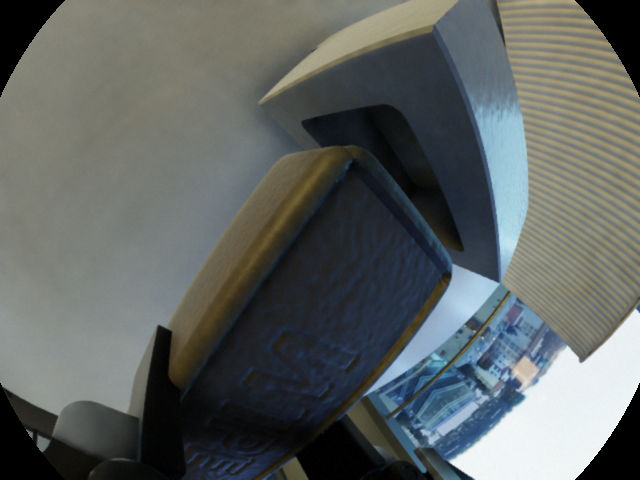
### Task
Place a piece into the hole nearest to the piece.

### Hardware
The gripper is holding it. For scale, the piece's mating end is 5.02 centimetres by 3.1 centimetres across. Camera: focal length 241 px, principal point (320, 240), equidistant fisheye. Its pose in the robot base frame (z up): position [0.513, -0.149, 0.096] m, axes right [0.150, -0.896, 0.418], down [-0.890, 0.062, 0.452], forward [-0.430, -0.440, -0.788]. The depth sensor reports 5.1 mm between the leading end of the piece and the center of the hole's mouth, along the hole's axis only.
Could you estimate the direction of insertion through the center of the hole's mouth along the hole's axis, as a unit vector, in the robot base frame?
[0.78, -0.60, -0.21]
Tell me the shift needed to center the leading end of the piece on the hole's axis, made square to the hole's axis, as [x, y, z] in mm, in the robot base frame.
[0.1, 0.1, 0.1]
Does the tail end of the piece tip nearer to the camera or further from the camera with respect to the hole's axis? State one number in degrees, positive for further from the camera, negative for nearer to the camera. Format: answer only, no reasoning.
3
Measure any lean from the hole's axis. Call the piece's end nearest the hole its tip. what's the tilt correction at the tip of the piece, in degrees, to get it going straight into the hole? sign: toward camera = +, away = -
-3°
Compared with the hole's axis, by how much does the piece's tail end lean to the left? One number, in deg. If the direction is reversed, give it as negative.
2
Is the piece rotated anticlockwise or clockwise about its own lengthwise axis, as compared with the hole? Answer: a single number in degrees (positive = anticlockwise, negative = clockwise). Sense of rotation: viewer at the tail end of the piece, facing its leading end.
8
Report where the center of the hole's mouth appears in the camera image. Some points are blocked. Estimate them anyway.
(392, 189)
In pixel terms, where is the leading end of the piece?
(382, 204)
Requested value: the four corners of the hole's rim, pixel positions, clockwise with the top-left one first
(297, 121), (396, 102), (465, 254), (389, 226)
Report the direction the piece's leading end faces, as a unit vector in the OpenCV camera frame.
[0.59, -0.80, 0.03]
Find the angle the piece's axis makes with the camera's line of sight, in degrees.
73°
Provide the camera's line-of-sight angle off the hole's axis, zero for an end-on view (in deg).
65°
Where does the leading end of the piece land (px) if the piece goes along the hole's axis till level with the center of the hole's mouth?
(392, 189)
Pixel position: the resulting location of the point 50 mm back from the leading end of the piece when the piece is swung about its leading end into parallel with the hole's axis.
(271, 365)
